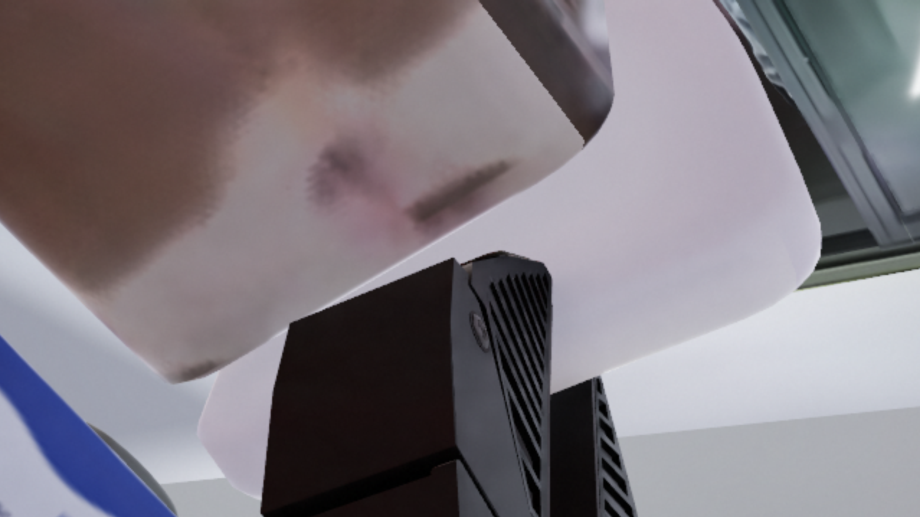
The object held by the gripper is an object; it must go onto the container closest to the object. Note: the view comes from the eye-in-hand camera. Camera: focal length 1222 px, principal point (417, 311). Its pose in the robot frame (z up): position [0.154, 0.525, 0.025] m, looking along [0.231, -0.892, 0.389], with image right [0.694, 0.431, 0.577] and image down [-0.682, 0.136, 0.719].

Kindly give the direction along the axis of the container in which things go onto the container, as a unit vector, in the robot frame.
[0.00, 0.00, -1.00]

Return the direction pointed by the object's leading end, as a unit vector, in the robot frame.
[0.13, 0.06, -0.99]

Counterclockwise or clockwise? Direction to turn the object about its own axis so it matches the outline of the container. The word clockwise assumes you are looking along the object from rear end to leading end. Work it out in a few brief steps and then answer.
Across its leading end, its midline runs from (259, 240) to (650, 62)
Matched to the container, that would run from (261, 236) to (650, 65)
So it's rolled about 3° clockwise
Answer: Counterclockwise

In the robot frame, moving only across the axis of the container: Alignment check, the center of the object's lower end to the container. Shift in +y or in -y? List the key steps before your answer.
Move right ≈ -0.9 mm, along [0.94, 0.35, 0.00]
Move away from the camera ≈ 7.2 mm, along [0.35, -0.94, 0.00]
y: -0.9 × 0.35 + 7.2 × -0.94 = -7.1 mm
Answer: -y

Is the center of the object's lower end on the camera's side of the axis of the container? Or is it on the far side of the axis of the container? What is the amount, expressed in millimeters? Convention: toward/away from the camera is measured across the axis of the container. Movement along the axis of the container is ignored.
Camera's side, 7.2 mm

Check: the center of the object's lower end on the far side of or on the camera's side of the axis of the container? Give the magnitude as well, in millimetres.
Camera's side, 7.2 mm

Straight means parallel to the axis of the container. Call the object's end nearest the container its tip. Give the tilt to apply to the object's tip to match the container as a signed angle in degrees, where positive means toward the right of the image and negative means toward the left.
-8°

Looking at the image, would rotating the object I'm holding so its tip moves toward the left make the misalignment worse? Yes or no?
No

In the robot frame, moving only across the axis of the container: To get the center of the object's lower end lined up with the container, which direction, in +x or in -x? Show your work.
Move right ≈ -0.9 mm, along [0.94, 0.35, 0.00]
Move away from the camera ≈ 7.2 mm, along [0.35, -0.94, 0.00]
x: -0.9 × 0.94 + 7.2 × 0.35 = 1.7 mm
Answer: +x

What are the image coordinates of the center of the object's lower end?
(444, 155)

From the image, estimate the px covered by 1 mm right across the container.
4.4

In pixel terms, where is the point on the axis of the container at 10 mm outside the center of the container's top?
(435, 150)

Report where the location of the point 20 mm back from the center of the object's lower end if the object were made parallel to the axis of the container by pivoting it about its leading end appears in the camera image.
(493, 221)

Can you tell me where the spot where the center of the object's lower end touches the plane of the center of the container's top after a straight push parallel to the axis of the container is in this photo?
(419, 120)
